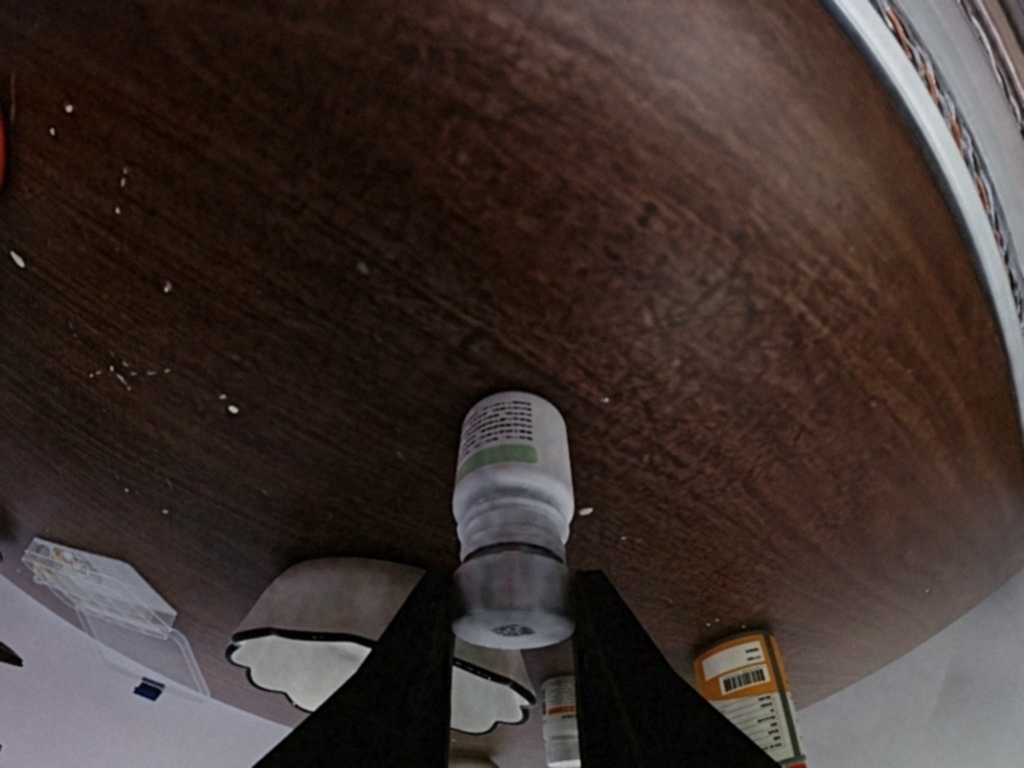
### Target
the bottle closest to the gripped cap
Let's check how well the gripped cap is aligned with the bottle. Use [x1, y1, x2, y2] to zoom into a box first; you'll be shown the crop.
[400, 490, 620, 710]
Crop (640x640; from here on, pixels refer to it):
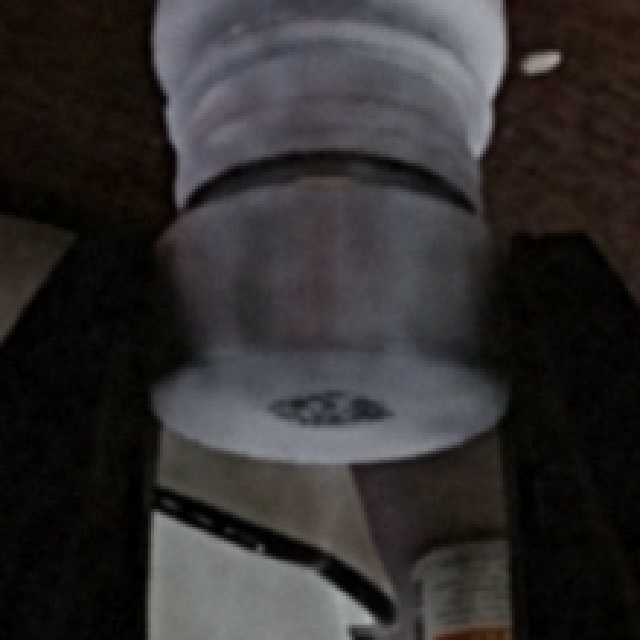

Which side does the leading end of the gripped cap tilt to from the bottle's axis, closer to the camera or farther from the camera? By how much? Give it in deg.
Closer, 5 degrees

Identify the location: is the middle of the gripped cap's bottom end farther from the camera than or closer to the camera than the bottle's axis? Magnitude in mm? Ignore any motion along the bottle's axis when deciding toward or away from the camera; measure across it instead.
Closer, 0.3 mm

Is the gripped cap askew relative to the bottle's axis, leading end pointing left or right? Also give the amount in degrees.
0 degrees
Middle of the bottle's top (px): (327, 242)
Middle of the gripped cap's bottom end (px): (330, 263)
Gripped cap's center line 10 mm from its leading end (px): (329, 388)
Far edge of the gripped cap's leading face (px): (329, 330)
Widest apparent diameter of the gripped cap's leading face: 352 px
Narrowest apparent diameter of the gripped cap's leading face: 150 px
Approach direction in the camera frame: [0.01, -0.59, 0.81]
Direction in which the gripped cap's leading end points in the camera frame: [0.00, -0.65, 0.76]
